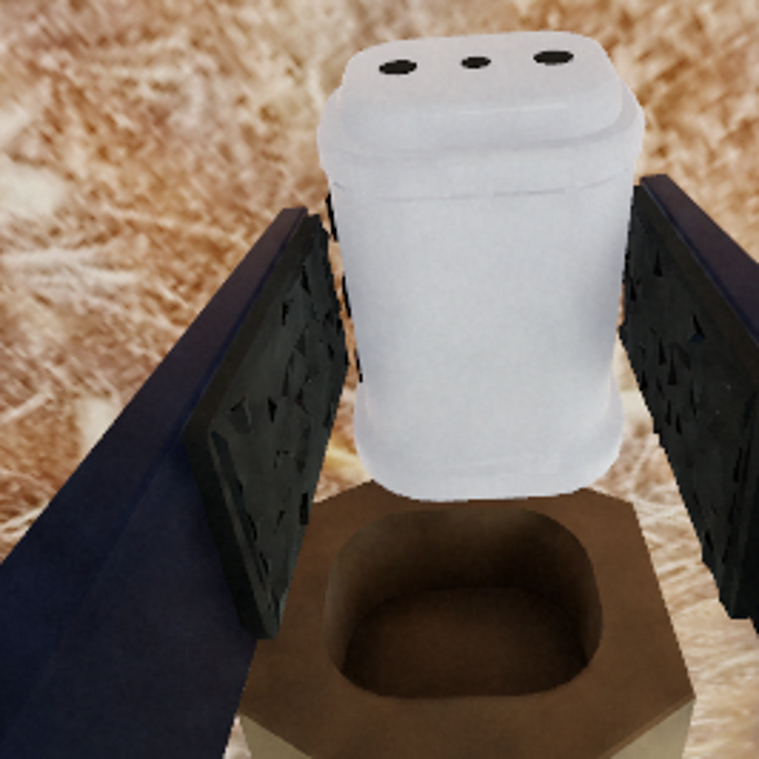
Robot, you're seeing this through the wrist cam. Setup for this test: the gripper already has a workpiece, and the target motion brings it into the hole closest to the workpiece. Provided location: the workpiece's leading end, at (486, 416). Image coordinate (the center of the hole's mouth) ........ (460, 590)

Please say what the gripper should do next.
Swing the workpiece's tail end 9° away from the camera, pivoting on its leading end. Shift the workpiece 5.3 mm left and 13.6 mm towards the camera. Then push it straight in.
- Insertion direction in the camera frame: [0.05, 0.86, 0.51]
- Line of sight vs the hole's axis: 39°
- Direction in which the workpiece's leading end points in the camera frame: [0.06, 0.77, 0.64]
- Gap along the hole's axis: 26.8 mm
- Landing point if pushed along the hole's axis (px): (488, 529)
